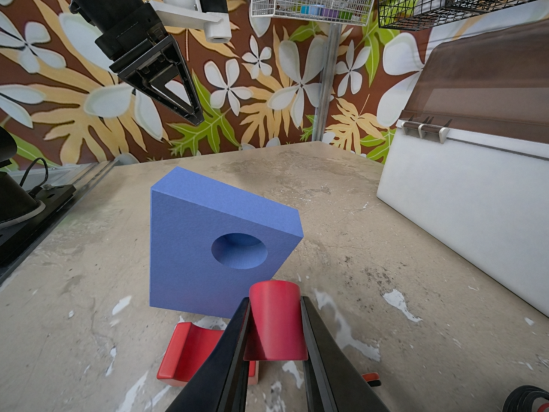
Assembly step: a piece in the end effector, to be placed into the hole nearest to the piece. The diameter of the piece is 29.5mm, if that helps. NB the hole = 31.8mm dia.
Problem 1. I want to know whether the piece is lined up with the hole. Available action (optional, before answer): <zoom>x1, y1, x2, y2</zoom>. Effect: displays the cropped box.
<zoom>180, 180, 380, 380</zoom>
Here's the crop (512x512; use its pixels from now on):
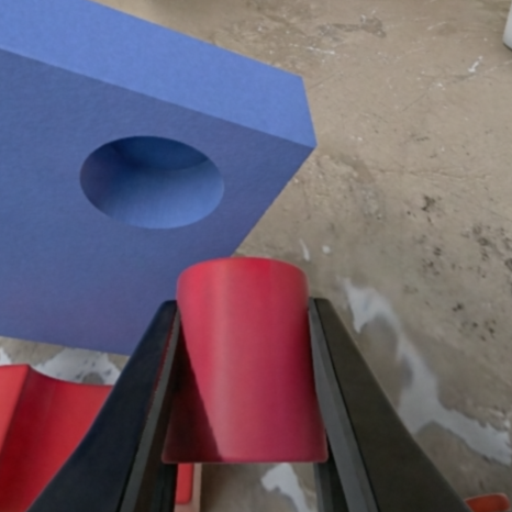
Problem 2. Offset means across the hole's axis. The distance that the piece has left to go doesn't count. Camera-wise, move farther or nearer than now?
Nearer
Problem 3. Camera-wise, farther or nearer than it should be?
Farther
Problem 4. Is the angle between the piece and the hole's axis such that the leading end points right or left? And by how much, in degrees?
Left, 1°
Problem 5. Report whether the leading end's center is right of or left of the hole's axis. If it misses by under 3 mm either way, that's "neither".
Right
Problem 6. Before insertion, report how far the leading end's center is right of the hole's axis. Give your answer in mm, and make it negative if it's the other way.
22
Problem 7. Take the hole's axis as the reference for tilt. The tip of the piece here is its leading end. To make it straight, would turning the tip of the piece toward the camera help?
No
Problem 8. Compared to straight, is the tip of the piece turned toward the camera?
Yes
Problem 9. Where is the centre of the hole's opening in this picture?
(152, 186)
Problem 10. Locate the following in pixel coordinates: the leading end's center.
(243, 278)
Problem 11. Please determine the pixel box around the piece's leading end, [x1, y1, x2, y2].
[177, 255, 307, 297]
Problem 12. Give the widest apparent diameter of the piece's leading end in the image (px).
130 px
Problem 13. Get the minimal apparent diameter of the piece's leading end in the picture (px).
42 px
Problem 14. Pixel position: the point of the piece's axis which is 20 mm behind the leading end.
(244, 389)
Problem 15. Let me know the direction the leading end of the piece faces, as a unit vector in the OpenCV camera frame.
[-0.01, -0.72, 0.69]
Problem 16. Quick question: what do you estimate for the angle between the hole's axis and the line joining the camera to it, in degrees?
52°
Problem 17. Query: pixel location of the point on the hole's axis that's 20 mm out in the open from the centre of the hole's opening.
(135, 275)
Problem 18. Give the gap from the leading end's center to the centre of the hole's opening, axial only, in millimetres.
11 mm
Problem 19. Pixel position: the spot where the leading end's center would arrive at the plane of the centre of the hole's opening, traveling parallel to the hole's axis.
(242, 233)
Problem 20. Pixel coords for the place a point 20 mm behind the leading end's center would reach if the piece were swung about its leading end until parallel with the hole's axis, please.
(245, 384)
